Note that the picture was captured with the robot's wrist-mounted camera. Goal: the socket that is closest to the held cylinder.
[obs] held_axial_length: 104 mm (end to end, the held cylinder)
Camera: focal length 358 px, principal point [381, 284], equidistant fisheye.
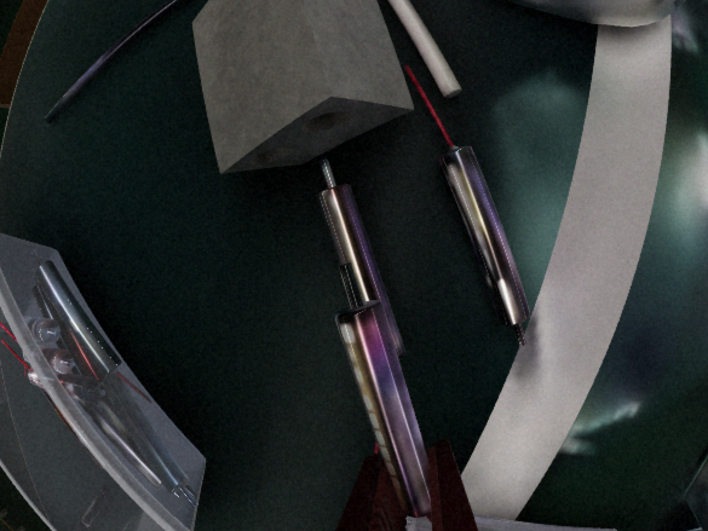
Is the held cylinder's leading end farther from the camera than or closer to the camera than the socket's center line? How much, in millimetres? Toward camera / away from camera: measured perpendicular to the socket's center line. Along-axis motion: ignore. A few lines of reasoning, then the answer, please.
Leading end at [344, 263], socket at [327, 121]
Gap along the axis ≈ 33.6 mm
Pushed straight in, it lands at [304, 123]
Its miss has a component of 4.7 px closer to the camera
Scale that way ≈ 1.28 px/mm
Offset = 4.7 / 1.28 = 3.7 mm
Final answer: closer, 3.7 mm
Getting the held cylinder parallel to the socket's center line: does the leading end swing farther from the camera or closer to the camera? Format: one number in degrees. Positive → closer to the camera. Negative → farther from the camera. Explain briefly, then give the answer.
If it were straight, the held cylinder would be seen about 95° from end-on
It's seen about 91° from end-on
Its tail end leans 95 - 91 = 4° closer to the camera, so its leading end points farther from the camera
Final answer: 4
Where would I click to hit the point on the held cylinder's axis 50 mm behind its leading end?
[404, 451]
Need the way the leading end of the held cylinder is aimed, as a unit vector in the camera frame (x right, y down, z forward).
[-0.28, -0.95, -0.10]
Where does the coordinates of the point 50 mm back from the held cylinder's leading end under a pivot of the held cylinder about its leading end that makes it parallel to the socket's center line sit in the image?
[401, 444]
